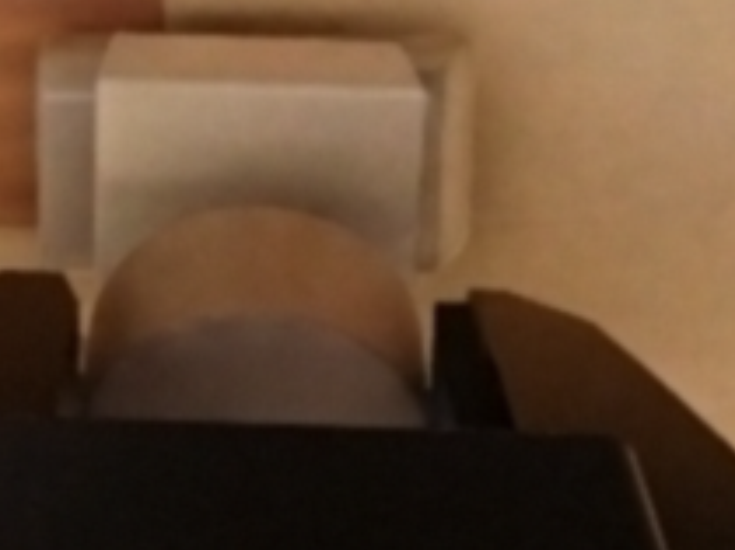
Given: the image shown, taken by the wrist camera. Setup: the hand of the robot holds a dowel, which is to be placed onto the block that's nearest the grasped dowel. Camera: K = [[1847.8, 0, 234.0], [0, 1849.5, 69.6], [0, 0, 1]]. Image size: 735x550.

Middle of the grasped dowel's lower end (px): (255, 344)
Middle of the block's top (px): (255, 240)
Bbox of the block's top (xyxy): [91, 76, 429, 398]
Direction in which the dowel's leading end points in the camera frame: [0.02, -0.47, 0.88]
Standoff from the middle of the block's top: 0.017 m
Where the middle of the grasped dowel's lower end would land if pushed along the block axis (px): (259, 263)
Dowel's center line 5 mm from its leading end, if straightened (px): (253, 371)

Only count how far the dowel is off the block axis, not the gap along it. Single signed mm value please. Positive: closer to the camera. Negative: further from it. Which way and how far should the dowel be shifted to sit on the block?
2

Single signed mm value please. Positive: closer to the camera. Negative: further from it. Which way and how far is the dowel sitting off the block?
-2

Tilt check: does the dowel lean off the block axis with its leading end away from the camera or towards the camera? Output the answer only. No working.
Towards

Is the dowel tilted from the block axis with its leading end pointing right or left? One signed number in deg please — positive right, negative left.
-1
